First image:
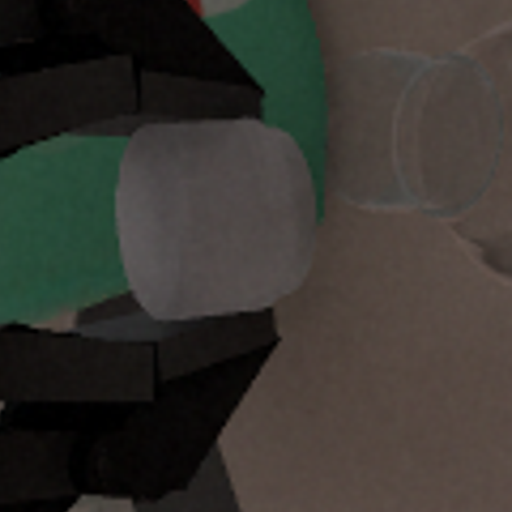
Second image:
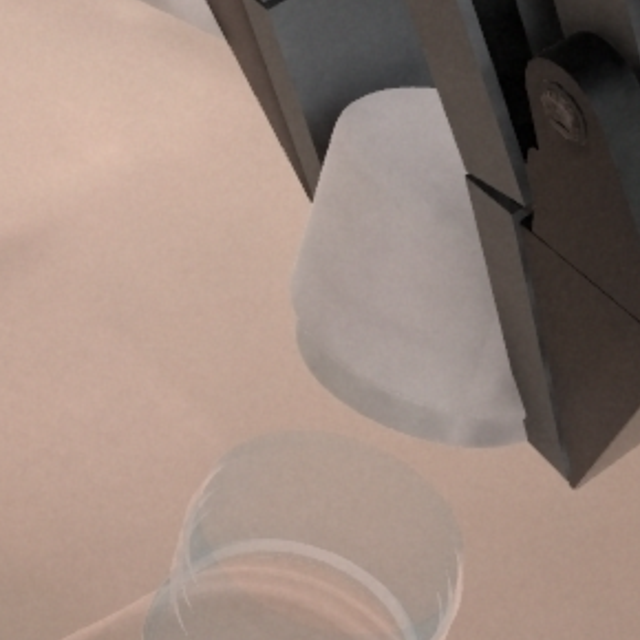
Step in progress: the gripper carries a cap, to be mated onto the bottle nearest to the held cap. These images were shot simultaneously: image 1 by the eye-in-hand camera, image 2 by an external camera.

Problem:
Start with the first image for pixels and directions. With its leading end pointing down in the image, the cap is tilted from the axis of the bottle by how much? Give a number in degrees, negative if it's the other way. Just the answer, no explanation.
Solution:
-4.7
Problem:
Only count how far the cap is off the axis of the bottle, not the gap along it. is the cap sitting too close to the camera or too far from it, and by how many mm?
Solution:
too far from the camera, 17 mm
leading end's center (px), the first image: [274, 211]
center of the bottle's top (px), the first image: [369, 128]
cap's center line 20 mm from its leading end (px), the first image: [170, 220]
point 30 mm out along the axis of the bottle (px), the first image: [207, 115]
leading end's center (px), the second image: [429, 361]
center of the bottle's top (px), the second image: [328, 540]
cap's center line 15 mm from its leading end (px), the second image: [470, 237]
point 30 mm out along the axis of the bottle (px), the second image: [420, 284]
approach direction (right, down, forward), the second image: [-0.26, 0.81, 0.53]
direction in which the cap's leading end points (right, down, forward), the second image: [-0.25, 0.85, 0.46]
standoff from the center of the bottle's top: 7 mm
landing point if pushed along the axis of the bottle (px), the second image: [409, 413]
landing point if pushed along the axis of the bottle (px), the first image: [309, 211]
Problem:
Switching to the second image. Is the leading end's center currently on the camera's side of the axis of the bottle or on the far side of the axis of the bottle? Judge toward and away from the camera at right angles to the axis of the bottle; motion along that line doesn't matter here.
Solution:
far side
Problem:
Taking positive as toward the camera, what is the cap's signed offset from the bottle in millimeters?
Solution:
-22 mm
